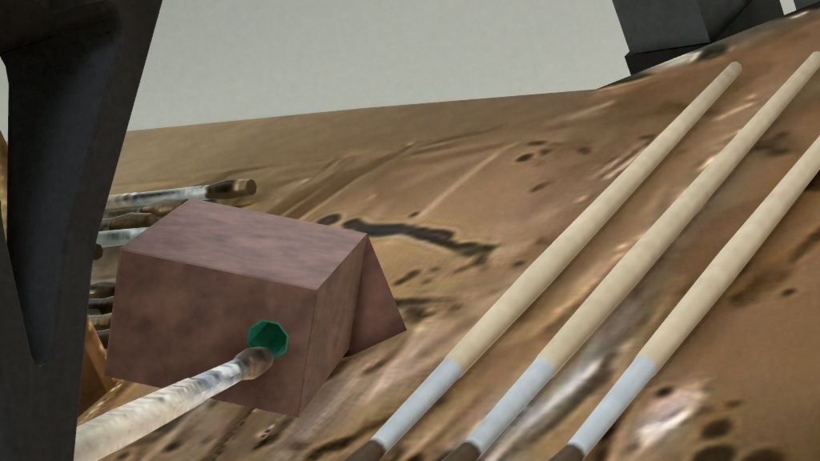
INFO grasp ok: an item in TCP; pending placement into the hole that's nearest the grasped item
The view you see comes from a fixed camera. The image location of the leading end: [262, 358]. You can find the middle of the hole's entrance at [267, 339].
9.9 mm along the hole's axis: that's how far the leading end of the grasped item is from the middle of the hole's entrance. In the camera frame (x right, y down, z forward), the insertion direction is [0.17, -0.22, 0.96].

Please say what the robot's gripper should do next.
Swing the item's back end 9 deg down in the image, pivoting on its leading end. Shift the item 1 mm left. Then guide it straight in.

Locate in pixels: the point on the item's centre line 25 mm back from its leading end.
[224, 376]

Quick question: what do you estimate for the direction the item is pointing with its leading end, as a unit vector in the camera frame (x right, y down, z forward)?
[0.17, -0.06, 0.98]

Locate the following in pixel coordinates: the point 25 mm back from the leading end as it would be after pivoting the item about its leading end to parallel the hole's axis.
[224, 400]

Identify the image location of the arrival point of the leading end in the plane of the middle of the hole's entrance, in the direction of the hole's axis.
[275, 342]
